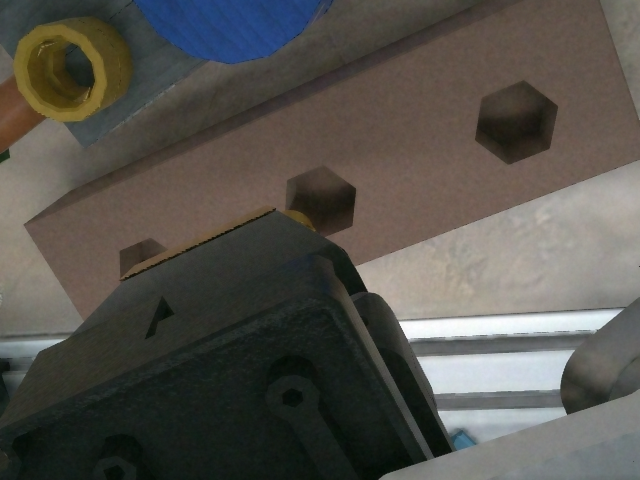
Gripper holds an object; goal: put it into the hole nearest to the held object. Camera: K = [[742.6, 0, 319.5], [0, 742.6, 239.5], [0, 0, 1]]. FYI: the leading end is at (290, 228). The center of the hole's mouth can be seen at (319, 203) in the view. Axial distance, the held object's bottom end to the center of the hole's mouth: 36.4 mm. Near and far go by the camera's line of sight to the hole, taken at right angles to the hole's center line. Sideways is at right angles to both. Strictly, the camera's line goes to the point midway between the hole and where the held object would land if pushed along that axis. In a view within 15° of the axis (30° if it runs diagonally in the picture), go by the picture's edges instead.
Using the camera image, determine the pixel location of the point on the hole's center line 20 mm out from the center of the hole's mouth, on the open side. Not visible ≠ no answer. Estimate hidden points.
(312, 222)
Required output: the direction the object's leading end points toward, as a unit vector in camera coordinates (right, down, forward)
[0.01, -0.43, 0.90]
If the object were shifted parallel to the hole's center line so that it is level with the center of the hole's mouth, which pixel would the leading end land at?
(306, 192)
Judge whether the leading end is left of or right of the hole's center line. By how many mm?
left, 6 mm
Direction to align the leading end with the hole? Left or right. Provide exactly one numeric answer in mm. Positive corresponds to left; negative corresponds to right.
-6
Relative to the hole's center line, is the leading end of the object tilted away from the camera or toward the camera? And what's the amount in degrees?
toward, 1 degree
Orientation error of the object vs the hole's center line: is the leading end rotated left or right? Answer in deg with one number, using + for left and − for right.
8
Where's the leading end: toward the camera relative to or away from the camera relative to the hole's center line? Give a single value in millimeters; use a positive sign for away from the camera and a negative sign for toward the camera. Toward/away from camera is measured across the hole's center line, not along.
-2
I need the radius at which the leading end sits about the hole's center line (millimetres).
6 mm
